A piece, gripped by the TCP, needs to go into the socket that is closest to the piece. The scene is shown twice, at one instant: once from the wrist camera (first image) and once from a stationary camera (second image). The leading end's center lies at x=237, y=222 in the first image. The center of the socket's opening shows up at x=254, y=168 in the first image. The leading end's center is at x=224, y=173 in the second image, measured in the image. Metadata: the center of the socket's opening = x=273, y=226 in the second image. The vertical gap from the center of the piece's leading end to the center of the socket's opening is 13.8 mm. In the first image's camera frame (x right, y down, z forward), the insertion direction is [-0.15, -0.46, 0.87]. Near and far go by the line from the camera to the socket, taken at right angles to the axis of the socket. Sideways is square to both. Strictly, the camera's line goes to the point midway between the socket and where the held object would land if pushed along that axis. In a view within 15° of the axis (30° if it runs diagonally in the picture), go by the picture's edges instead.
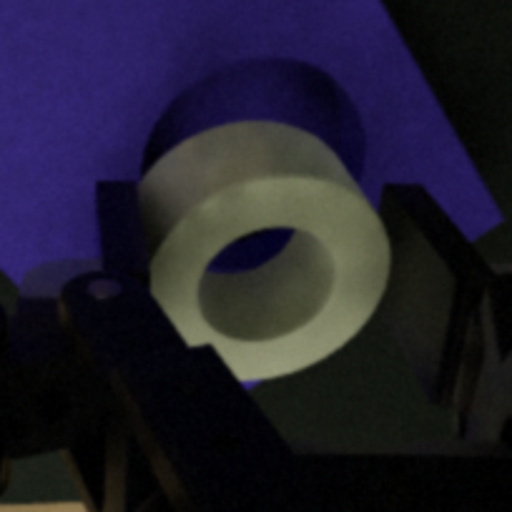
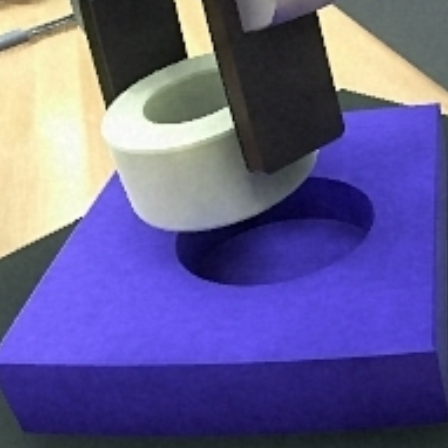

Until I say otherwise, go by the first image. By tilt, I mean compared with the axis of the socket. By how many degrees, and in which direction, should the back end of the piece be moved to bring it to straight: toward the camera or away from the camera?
5°, toward the camera
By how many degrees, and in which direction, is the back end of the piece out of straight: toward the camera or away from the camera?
5°, away from the camera
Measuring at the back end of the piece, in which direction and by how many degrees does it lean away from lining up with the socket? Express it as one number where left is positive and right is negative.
+4°
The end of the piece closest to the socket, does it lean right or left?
It leans right.
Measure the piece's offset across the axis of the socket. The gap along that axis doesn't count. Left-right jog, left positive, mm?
-8.5 mm
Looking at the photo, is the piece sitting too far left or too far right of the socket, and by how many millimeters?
Too far left, 8.5 mm
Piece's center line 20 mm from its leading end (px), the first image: x=268, y=287
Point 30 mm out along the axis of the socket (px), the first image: x=307, y=239
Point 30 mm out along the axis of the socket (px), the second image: x=245, y=103
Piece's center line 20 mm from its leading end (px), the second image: x=196, y=93
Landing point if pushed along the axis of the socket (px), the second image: x=238, y=226
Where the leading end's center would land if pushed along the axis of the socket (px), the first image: x=217, y=191
